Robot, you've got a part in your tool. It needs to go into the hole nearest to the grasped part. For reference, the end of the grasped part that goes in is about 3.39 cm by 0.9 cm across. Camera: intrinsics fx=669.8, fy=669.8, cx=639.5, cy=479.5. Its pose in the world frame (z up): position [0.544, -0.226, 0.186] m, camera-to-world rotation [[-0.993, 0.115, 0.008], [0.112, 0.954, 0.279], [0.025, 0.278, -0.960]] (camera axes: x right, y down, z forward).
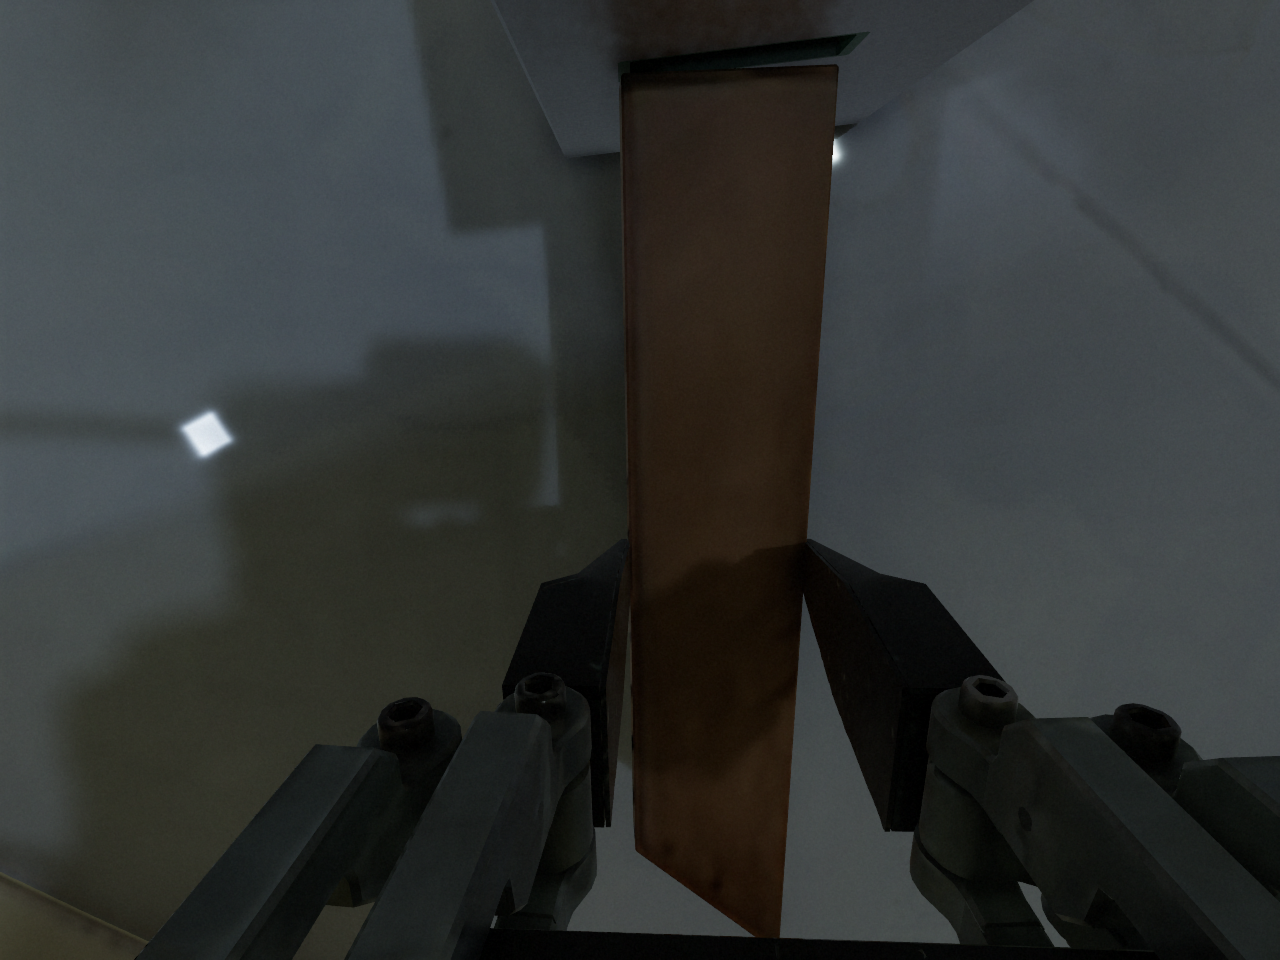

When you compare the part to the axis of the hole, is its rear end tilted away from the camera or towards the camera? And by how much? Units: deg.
0 degrees
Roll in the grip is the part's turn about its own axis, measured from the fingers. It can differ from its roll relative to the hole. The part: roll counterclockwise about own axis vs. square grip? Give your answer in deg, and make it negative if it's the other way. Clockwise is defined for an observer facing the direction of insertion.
-6
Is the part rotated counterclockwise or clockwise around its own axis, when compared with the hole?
clockwise
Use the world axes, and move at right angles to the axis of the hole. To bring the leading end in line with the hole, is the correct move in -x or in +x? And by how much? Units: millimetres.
-x, 2 mm
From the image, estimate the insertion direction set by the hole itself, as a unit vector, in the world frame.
[0.00, -1.00, 0.00]
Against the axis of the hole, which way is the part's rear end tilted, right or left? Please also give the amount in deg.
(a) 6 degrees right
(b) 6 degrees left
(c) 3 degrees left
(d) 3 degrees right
b
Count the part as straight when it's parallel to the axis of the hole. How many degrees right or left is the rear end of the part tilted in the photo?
6° left.
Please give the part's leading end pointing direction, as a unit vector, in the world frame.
[-0.10, -1.00, 0.03]
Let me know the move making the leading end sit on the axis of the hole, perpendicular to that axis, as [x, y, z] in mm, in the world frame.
[-2.1, 0.0, -0.1]
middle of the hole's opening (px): x=738, y=58
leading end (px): x=726, y=71
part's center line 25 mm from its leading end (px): x=722, y=238
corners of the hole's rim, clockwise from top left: x=630, y=61, x=857, y=33, x=838, y=55, x=629, y=80
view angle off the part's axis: 76 degrees
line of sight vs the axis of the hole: 75 degrees
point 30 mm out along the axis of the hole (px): x=751, y=256
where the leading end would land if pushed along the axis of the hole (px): x=725, y=59
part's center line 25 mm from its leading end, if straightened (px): x=737, y=237
